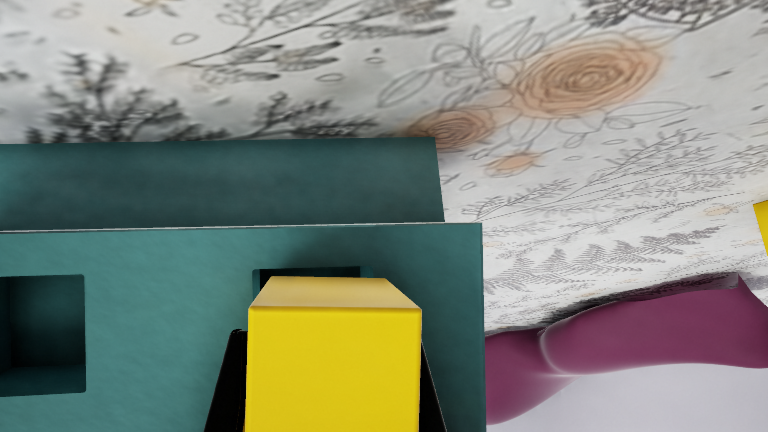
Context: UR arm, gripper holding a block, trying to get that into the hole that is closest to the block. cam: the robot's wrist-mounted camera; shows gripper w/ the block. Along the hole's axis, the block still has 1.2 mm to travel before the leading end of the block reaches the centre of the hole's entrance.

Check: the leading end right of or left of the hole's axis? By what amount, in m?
Right, 0.0029 m

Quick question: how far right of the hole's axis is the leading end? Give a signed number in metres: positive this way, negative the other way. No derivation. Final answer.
0.0029

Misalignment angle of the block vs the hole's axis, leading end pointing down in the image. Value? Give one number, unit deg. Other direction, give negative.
0

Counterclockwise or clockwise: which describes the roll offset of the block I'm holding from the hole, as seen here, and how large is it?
Clockwise, 3°.

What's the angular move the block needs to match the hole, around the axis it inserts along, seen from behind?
3 degrees counterclockwise

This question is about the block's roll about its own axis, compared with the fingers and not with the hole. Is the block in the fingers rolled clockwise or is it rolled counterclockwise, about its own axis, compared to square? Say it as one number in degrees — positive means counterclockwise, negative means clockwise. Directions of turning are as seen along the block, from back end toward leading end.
-1

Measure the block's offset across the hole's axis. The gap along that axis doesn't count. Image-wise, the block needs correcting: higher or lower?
Higher

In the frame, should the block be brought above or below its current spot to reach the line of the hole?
Above

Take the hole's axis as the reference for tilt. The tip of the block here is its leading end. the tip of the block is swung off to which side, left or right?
right

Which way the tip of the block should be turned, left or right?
It should be turned to the left.
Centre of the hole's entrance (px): (314, 323)
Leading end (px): (327, 330)
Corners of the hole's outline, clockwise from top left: (252, 269), (373, 265), (375, 377), (254, 383)
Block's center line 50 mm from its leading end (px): (334, 388)
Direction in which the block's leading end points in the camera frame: [-0.11, 0.00, 0.99]
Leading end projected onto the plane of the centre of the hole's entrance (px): (327, 329)
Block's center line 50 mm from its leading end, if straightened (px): (344, 386)
